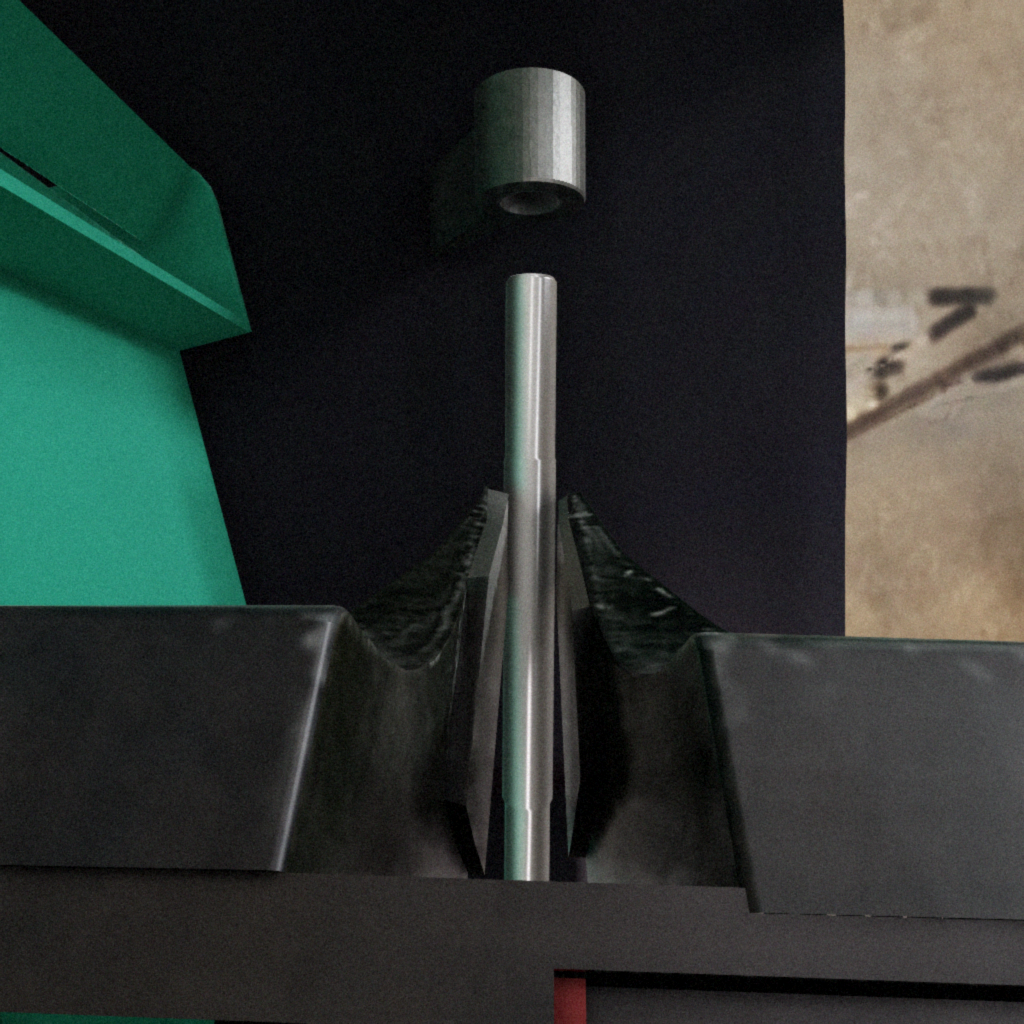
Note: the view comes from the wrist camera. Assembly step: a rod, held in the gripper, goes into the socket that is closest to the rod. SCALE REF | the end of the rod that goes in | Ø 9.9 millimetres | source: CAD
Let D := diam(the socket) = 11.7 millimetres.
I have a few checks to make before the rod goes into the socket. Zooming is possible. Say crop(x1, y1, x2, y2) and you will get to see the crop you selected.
crop(310, 130, 690, 510)
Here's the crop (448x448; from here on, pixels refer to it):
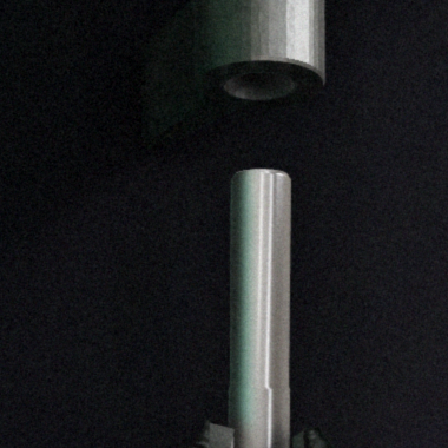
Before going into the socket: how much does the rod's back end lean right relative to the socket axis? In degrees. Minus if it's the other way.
-0.7
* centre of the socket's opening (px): [259, 86]
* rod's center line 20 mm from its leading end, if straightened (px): [261, 296]
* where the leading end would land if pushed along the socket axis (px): [260, 78]
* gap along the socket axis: 15.6 mm
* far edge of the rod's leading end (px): [261, 180]
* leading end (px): [261, 174]
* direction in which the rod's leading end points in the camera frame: [0.01, -1.00, -0.09]
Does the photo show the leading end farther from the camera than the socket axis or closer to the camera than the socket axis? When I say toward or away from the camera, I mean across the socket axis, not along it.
closer
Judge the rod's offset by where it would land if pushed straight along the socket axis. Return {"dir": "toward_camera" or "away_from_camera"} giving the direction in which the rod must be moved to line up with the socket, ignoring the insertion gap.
{"dir": "away_from_camera"}
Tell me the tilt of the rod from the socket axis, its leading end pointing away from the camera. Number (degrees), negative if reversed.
-3.8
